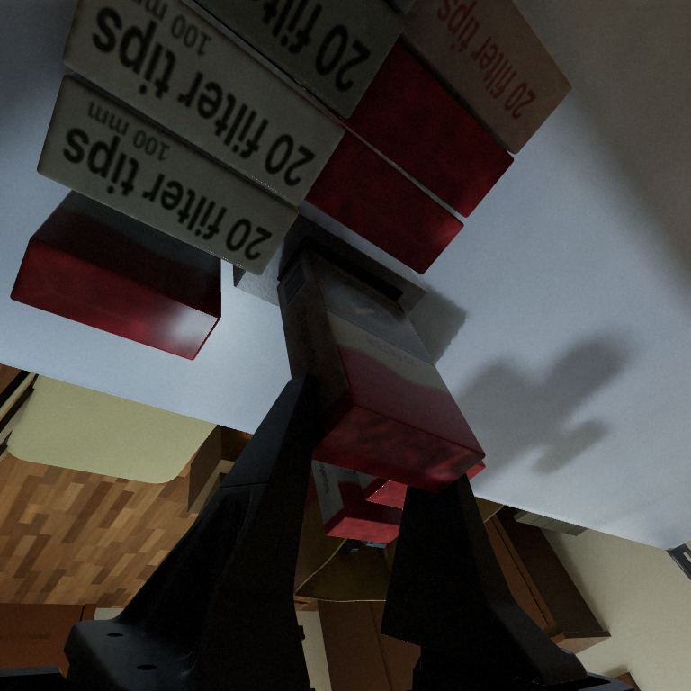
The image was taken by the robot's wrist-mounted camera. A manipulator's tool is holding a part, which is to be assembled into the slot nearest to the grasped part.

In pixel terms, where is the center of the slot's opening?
[343, 286]
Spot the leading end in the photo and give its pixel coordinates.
[341, 296]
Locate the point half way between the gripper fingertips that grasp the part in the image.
[373, 404]
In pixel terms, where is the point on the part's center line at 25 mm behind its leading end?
[354, 329]
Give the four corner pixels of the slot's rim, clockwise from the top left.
[305, 234], [404, 292], [374, 328], [276, 279]
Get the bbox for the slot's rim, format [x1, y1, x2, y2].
[276, 234, 404, 328]
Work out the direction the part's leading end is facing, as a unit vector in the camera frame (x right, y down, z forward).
[-0.21, -0.63, 0.75]
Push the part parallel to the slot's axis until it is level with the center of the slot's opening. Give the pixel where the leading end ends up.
[340, 292]
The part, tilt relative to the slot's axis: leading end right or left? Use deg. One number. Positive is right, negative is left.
+1.2
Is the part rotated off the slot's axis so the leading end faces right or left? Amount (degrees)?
1.2° right
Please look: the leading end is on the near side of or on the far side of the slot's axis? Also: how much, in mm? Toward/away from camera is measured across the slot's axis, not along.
2.4 mm to the far side
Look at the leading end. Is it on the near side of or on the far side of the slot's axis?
Far side
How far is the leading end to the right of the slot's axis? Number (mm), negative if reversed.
-2.7
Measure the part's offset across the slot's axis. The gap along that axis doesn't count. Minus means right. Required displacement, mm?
-2.7 mm
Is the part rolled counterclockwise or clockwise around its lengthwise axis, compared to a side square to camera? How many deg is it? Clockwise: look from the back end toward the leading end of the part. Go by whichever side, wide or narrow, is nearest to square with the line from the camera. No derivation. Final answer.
34.4° counterclockwise
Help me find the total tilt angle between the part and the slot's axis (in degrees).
1.2
